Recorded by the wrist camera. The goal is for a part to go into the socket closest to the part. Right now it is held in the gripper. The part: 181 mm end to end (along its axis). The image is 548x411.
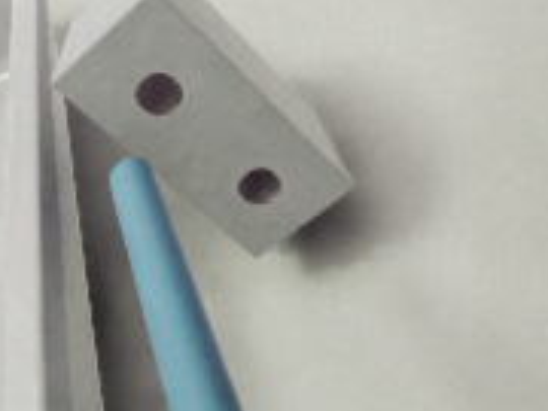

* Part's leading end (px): (130, 173)
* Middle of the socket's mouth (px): (159, 94)
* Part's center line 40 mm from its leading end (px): (189, 359)
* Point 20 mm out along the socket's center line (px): (160, 148)
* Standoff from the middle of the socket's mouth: 15 mm
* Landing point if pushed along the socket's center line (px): (133, 131)
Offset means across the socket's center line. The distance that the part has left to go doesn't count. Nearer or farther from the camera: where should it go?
nearer
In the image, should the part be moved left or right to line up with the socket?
Right
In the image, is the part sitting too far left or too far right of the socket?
Left
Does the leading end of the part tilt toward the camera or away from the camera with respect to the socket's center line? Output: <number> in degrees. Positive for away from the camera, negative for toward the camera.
+1
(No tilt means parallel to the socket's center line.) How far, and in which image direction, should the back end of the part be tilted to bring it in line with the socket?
12° to the left
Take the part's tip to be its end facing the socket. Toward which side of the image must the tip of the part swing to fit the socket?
Right
